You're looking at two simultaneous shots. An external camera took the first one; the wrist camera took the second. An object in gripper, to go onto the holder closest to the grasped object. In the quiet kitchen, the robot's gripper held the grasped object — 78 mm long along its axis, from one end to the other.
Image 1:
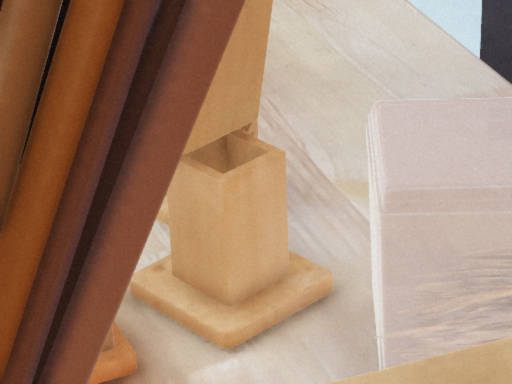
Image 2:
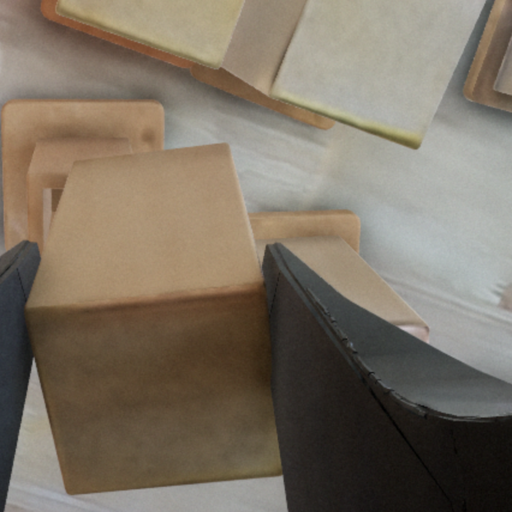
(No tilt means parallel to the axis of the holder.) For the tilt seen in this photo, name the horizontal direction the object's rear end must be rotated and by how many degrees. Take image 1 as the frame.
Left, 8°

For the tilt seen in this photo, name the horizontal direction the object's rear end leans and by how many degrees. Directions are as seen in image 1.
Right, 8°

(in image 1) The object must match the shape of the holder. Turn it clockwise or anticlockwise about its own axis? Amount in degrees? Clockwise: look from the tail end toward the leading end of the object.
9° clockwise

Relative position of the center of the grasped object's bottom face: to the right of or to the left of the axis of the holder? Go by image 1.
Left

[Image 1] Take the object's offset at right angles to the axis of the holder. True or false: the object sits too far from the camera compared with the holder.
True

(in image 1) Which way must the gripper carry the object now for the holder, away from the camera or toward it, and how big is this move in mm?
Toward the camera, 14.2 mm.

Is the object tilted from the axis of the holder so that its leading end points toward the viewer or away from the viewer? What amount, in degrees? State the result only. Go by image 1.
0°
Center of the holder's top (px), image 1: [224, 151]
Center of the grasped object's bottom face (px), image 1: [177, 115]
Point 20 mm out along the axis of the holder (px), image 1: [222, 101]
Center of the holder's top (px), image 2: [83, 225]
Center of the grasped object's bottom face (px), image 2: [160, 223]
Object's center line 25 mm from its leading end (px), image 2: [160, 264]
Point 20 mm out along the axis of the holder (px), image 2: [83, 249]
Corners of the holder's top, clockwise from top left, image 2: [25, 173], [139, 172], [138, 276], [28, 278]
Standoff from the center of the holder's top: 8.2 mm
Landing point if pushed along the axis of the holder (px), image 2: [158, 214]
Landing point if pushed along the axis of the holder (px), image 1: [178, 135]
